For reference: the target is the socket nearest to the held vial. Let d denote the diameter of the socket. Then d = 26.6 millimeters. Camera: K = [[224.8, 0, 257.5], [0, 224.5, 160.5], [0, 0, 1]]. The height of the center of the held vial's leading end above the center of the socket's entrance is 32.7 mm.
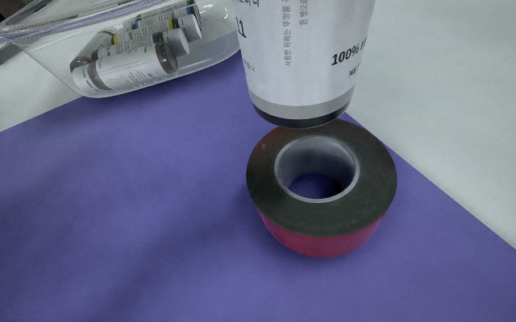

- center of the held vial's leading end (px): (299,98)
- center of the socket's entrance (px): (314,165)
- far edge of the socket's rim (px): (313,137)
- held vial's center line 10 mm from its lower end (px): (300,58)
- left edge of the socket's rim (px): (277,165)
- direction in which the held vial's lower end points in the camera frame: [0.13, 0.62, 0.77]
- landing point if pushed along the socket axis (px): (303,171)
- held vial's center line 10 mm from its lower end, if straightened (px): (297,59)
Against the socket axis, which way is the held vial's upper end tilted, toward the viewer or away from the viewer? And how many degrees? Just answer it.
2.3° away
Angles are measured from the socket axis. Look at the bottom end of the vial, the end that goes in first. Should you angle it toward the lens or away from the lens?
away
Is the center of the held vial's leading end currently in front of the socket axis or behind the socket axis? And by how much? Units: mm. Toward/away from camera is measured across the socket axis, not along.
2.8 mm in front
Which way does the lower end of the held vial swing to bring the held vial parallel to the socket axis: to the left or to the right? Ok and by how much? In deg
3.1° right
